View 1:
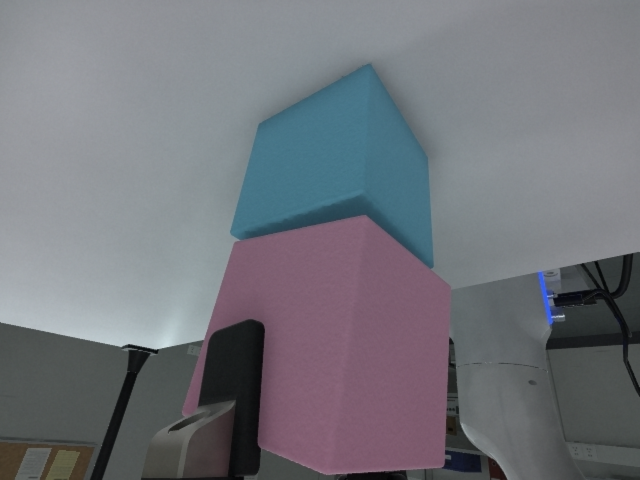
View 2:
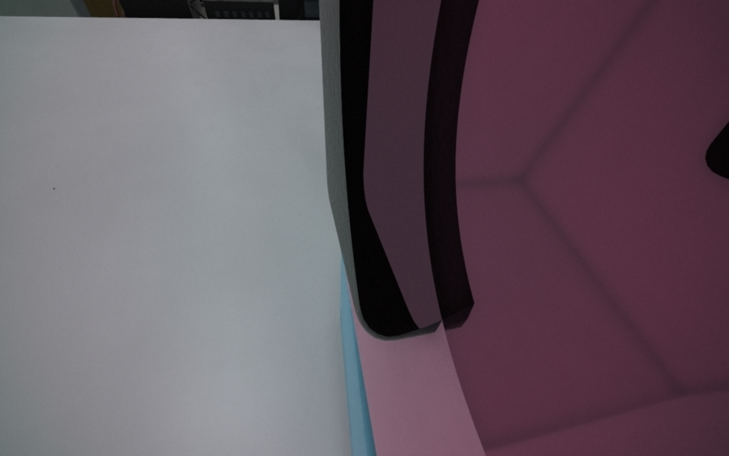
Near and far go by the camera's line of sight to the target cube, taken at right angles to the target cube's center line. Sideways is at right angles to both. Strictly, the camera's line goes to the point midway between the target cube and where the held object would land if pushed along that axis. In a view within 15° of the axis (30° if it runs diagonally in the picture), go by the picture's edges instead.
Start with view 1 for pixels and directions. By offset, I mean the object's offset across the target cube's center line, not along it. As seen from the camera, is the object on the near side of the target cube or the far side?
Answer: near
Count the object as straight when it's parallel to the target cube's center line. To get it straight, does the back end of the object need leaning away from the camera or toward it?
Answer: Toward the camera
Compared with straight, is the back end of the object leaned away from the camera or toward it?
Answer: Away from the camera
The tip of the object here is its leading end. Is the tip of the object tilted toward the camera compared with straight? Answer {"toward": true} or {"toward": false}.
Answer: {"toward": true}
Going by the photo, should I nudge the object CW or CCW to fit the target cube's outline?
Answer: Nudge it 3.6° CW.
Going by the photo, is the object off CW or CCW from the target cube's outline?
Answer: It's off 3.6° CCW.
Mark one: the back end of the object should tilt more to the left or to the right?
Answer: right
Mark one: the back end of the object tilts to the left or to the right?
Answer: left
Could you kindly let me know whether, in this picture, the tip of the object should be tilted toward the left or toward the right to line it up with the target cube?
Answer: The tip should be tilted toward the left.
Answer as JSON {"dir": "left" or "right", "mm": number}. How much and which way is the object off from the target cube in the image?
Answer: {"dir": "right", "mm": 3.7}
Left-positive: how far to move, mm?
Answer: 3.7 mm
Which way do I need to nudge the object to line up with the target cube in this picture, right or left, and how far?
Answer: Left, 3.7 mm
